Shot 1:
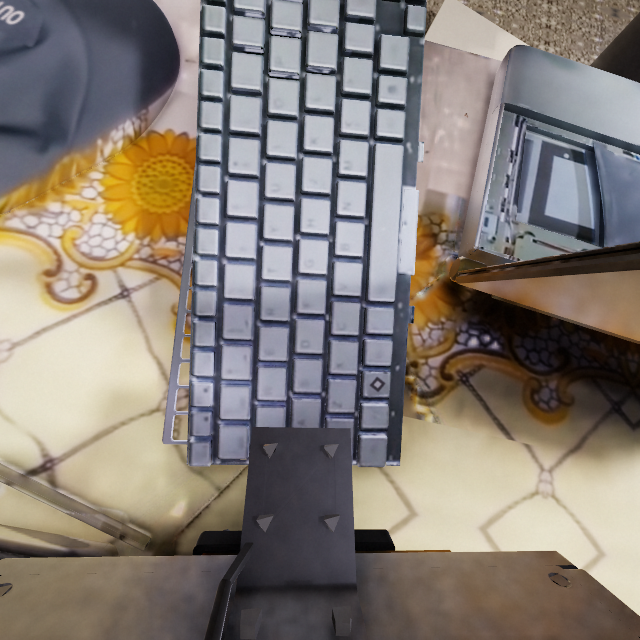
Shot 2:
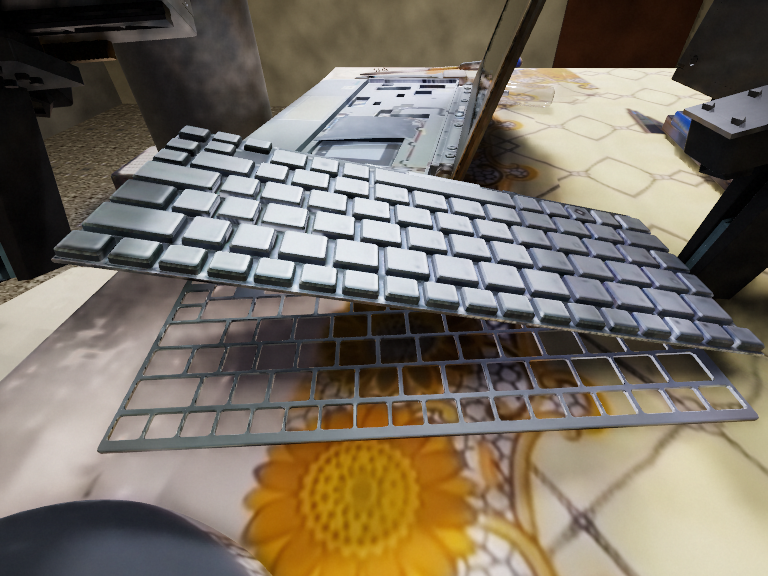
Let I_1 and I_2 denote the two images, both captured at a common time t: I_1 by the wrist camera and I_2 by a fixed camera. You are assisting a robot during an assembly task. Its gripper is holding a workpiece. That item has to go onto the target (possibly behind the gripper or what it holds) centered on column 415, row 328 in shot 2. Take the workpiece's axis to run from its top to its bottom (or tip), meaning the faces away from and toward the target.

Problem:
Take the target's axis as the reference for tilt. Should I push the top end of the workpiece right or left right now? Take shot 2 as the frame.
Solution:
Left

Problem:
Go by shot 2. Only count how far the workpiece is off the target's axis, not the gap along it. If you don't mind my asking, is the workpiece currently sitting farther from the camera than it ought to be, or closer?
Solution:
farther

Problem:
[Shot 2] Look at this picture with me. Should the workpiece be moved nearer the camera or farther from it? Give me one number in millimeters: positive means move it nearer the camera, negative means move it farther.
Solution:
+20.4 mm

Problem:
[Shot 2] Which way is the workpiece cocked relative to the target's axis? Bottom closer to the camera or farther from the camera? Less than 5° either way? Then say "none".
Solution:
none

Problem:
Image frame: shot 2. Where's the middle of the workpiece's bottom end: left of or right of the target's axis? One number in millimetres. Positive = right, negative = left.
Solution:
9.0

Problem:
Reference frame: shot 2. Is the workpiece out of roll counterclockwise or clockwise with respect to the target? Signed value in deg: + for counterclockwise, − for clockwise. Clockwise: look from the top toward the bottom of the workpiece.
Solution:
0

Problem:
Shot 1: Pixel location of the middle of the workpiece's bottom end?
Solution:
[310, 206]

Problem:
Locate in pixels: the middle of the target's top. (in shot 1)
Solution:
[277, 227]

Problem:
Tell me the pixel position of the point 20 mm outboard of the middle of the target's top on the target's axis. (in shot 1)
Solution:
[276, 210]

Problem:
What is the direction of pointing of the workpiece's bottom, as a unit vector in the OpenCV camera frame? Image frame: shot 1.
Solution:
[-0.08, -0.04, 1.00]

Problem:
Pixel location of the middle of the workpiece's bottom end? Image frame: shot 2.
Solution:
[440, 230]

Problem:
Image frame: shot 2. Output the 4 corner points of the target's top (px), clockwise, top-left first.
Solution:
[191, 270], [620, 249], [764, 419], [92, 453]

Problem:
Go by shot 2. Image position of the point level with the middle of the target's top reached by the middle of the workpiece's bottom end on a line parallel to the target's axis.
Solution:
[435, 301]

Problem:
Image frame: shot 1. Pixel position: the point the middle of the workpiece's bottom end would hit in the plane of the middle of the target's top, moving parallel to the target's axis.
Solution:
[306, 247]

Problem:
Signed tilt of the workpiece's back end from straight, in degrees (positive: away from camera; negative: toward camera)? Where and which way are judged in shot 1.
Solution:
-14°

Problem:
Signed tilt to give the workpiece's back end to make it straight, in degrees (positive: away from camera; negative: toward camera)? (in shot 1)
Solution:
+14°
